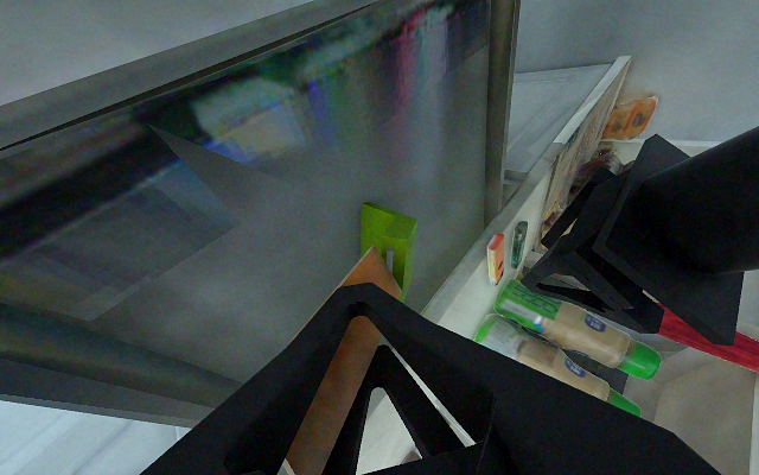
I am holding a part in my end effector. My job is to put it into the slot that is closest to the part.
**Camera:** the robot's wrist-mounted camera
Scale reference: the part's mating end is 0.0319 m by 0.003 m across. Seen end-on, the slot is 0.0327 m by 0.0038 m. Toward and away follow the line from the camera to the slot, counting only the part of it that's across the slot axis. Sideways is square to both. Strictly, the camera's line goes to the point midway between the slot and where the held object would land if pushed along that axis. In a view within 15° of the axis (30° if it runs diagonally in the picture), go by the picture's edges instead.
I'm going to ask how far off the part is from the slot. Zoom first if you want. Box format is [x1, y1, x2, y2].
[260, 200, 450, 390]
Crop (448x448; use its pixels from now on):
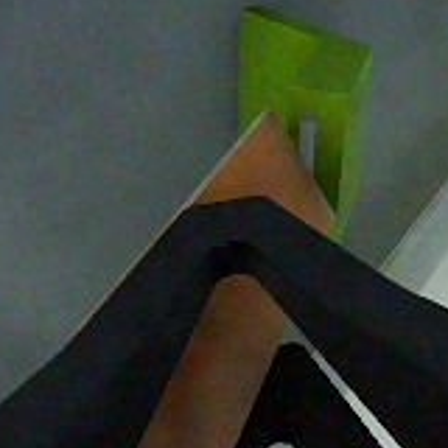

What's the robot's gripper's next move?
Twist the part 34° clockwise, as seen from its tail end. Shift the part 3 mm to the right and 5 mm away from the viewer. Then slide it straight in.

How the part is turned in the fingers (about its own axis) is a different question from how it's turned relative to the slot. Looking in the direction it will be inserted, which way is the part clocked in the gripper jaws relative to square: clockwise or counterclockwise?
Counterclockwise

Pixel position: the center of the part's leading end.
[300, 164]

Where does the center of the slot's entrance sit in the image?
[304, 177]

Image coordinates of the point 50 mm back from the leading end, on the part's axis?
[204, 319]

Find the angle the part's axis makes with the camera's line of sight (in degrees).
37°

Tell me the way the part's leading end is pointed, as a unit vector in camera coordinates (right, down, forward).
[0.34, -0.39, 0.85]

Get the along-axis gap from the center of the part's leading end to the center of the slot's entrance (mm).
2 mm

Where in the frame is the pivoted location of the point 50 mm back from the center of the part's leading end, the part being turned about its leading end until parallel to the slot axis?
[213, 325]

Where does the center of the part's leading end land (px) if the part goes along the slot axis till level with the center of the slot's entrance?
[302, 160]
